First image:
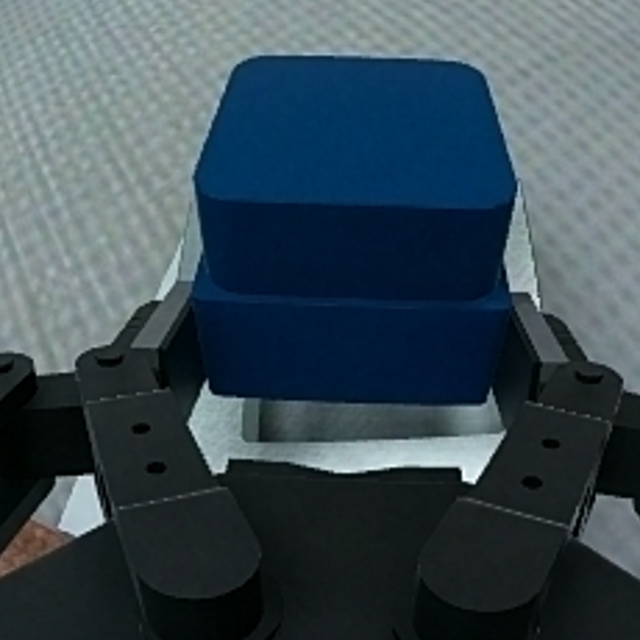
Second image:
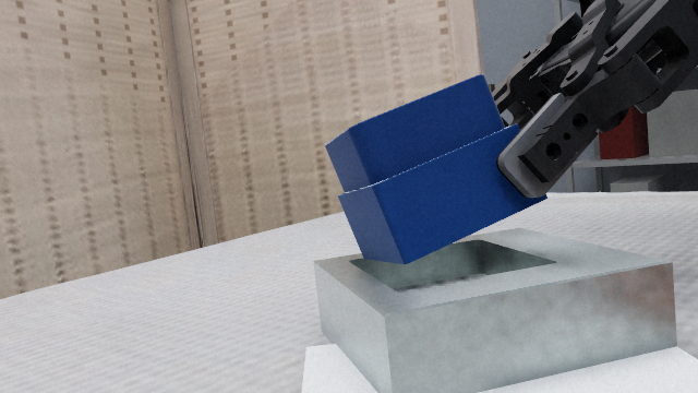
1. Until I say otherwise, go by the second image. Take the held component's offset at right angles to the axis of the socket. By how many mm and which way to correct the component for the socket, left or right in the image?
3.0 mm left
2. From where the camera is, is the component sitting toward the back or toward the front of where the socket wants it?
front
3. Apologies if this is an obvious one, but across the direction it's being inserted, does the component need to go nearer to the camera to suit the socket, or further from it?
further
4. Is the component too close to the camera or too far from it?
Too close
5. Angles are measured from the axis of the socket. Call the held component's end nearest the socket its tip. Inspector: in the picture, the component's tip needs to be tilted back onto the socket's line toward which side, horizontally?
Left
